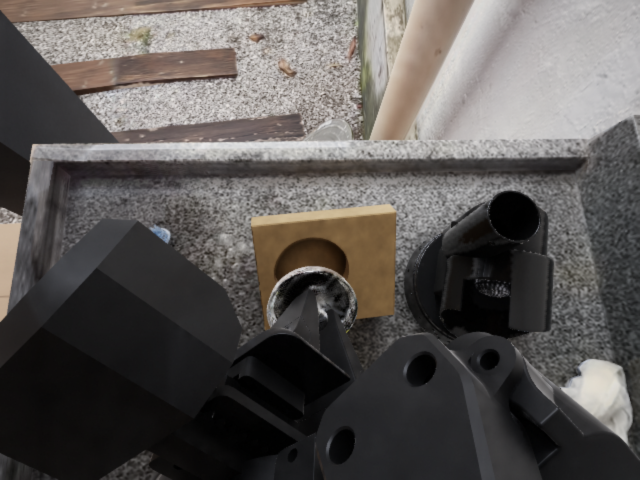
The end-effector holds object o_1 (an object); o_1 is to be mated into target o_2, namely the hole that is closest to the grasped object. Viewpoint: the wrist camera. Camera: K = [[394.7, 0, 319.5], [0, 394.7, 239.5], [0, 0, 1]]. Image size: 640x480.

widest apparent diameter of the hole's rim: 76 px
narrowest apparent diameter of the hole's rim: 67 px
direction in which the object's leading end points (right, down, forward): [-0.13, -0.39, 0.91]
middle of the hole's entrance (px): (311, 272)

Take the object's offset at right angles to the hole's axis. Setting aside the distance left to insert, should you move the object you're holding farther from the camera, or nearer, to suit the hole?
Farther

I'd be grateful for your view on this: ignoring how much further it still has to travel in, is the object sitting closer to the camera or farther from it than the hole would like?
closer

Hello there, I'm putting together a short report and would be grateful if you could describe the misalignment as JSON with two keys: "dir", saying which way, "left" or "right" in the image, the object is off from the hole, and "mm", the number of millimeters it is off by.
{"dir": "left", "mm": 4.1}

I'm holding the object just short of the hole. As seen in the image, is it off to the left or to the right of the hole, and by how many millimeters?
To the left, 4.1 mm
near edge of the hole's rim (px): (304, 238)
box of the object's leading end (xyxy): [268, 265, 352, 337]
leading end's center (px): (311, 302)
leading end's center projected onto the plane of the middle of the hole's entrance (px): (303, 264)
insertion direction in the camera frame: [-0.13, -0.38, 0.91]
